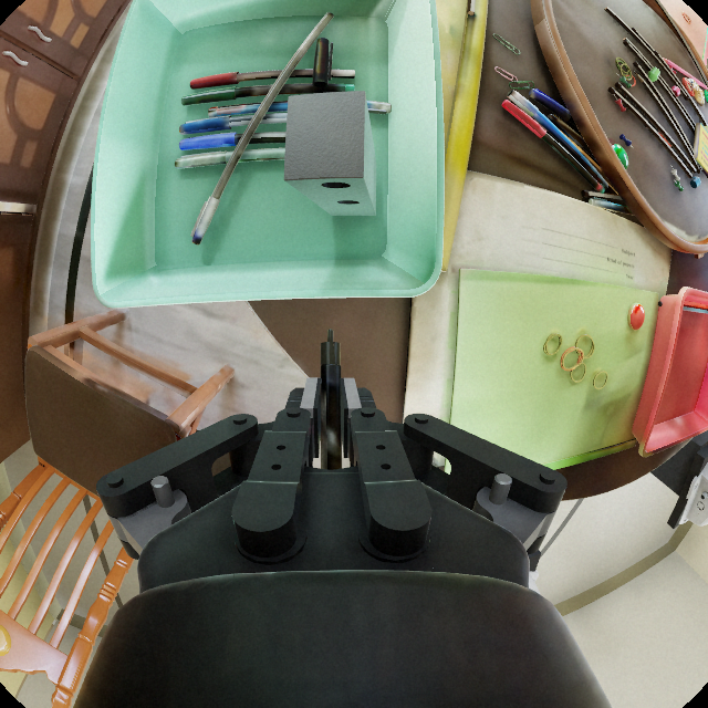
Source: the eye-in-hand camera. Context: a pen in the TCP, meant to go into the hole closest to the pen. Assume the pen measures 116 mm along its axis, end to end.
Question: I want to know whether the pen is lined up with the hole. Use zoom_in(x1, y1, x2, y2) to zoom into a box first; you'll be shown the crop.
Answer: zoom_in(140, 110, 430, 400)
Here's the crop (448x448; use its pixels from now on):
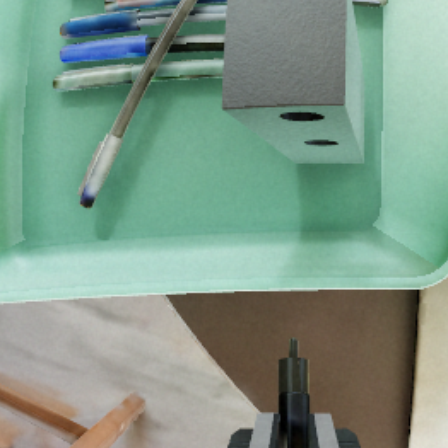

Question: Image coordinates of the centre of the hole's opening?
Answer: [302, 116]

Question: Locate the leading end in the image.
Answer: [293, 337]

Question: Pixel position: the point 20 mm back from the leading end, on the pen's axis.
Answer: [293, 400]

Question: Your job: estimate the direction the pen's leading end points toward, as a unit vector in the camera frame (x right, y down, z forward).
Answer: [-0.01, -0.99, 0.15]

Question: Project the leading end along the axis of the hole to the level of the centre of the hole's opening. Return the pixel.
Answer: [296, 119]

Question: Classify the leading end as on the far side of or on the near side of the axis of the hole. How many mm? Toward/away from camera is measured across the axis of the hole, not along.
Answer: Hard to tell from this view: probably between 1.0 mm to the near side and 9.0 mm to the far side. I'd look again from closer, or from another side.

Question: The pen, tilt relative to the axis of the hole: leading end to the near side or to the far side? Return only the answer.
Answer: Far side

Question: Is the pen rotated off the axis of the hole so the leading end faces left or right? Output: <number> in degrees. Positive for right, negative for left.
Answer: 0

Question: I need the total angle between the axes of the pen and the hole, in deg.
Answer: 25 deg
